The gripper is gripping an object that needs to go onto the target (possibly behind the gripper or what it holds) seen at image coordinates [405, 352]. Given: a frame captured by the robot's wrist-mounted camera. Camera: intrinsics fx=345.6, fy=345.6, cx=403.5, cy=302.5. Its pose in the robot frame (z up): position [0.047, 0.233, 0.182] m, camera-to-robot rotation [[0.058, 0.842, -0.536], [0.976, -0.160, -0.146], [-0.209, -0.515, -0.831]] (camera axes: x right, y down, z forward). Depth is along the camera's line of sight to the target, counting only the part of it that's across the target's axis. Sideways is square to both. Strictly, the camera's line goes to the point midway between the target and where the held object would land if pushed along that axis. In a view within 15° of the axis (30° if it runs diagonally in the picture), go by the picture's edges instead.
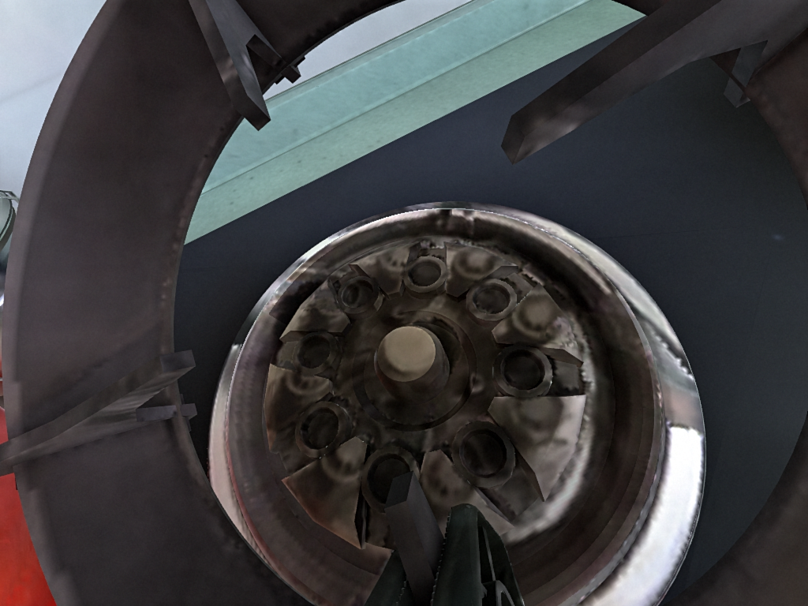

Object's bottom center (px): (396, 295)
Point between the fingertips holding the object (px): (453, 531)
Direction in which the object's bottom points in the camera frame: [0.38, 0.10, 0.92]
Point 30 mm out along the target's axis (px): (388, 320)
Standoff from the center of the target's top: 40.5 mm
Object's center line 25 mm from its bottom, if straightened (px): (376, 248)
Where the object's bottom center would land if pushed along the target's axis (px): (417, 344)
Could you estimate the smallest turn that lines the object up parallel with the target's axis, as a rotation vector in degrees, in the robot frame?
[-13, -23, 0]
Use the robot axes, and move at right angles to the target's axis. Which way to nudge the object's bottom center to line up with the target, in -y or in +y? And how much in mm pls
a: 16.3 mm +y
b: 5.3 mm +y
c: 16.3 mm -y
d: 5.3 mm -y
d
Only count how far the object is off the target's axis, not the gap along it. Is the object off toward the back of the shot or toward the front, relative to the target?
Toward the back
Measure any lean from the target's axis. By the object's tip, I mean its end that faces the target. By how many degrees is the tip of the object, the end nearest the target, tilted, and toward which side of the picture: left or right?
20° to the right
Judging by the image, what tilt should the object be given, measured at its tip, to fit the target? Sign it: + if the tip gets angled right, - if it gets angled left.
-20°
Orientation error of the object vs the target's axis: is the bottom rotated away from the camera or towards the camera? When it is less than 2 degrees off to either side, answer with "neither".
Away
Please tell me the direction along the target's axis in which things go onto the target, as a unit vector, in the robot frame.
[0.00, 0.00, -1.00]
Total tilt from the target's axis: 27 degrees
